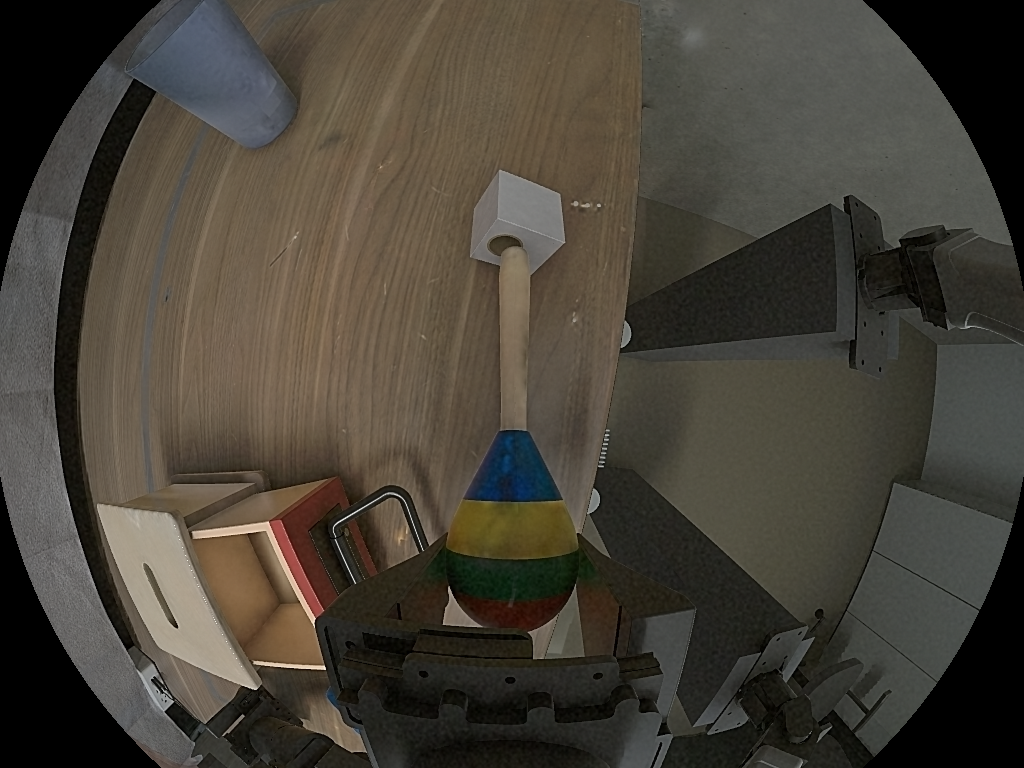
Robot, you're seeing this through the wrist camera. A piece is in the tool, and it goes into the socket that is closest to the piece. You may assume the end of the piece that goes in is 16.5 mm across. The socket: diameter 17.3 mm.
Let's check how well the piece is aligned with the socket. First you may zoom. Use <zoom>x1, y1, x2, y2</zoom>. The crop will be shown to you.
<zoom>440, 210, 580, 350</zoom>
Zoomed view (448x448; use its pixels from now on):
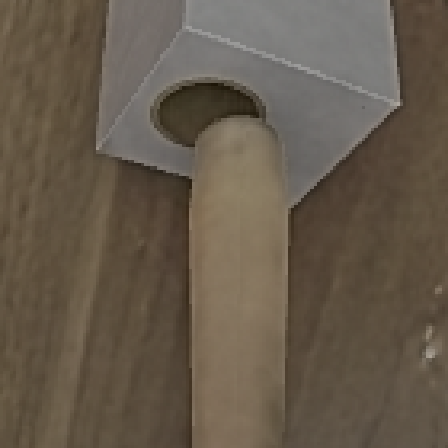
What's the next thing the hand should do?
Move the piece 5.6 mm to the left and 3.5 mm nearer to the camera. Then push it straight in.
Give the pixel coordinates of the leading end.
(240, 134)
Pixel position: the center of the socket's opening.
(208, 115)
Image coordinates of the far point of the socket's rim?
(208, 145)
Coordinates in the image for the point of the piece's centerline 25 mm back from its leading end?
(239, 254)
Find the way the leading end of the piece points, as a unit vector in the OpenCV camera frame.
[0.01, -0.96, 0.28]
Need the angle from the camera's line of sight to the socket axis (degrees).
51
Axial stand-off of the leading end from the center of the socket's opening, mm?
1.5 mm
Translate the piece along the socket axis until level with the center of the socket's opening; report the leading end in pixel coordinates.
(240, 127)
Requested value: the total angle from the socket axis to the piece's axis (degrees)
1
